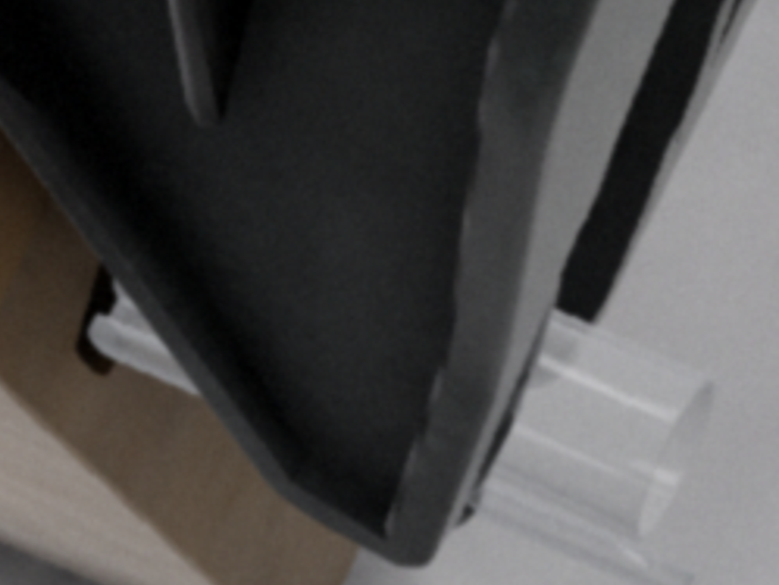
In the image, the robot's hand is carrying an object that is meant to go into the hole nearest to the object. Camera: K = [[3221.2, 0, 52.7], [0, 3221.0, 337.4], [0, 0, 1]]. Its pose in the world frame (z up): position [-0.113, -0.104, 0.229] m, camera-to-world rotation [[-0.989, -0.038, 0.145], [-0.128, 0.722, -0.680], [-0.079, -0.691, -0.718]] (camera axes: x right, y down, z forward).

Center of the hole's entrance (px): x=144, y=250
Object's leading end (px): x=143, y=248
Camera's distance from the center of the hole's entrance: 22.6 cm
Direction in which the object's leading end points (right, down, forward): [-0.85, -0.40, 0.36]
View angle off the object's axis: 70°

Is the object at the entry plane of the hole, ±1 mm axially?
Yes
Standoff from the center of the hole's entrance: 1 mm
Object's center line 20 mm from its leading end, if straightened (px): x=401, y=344
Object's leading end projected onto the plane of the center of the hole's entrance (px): x=134, y=244
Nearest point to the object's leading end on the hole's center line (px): x=153, y=253

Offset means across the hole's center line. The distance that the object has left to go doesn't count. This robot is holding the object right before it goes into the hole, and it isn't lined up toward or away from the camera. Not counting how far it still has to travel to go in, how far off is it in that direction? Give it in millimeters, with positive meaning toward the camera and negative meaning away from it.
+2 mm

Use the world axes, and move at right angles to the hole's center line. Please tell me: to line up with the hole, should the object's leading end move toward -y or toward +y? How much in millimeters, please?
1 mm -y

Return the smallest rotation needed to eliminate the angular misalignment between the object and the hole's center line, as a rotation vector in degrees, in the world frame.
[2, 4, 1]

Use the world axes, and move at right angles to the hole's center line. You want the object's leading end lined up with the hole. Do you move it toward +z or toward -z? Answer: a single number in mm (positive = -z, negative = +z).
2

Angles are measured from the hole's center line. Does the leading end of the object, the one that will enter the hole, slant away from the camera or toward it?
toward

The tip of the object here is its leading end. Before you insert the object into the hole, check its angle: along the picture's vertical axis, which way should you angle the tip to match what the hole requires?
Down

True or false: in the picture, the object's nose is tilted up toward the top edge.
True

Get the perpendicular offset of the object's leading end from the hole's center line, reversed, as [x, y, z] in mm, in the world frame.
[-0.5, -1.1, -1.6]
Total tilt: 5°
